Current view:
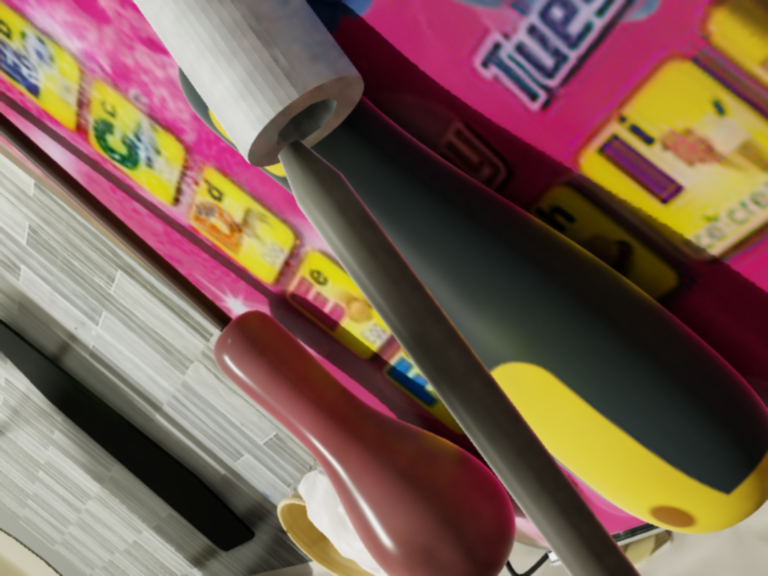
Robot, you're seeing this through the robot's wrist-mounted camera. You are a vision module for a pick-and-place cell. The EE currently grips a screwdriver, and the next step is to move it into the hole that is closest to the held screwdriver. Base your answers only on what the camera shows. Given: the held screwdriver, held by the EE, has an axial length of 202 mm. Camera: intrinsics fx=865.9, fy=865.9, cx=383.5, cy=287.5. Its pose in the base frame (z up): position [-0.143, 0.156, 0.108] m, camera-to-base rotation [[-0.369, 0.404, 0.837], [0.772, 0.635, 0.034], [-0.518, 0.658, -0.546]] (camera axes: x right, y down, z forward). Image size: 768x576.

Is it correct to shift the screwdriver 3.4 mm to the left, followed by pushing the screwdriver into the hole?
Not yet. That move goes the wrong way. Tilt the screwdriver's rear end 4° nearer to the camera, pivoting on its leading end. Shift the screwdriver 3.4 mm to the right. Then slide it straight in.
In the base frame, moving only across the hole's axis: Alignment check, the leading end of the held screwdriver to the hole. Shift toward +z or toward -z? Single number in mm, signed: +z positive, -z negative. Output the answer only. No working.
-2.5
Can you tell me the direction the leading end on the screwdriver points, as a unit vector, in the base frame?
[-0.04, -0.96, -0.26]
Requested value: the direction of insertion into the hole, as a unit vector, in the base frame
[0.00, -0.95, -0.31]
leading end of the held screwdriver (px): (289, 148)
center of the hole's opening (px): (306, 122)
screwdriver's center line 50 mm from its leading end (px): (545, 495)
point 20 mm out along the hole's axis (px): (405, 259)
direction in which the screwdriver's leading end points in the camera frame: [-0.59, -0.80, 0.07]
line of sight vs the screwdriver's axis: 75°
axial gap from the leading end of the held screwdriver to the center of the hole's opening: 1.0 mm
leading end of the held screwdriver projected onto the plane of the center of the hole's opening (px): (284, 141)
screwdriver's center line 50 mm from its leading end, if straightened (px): (543, 503)
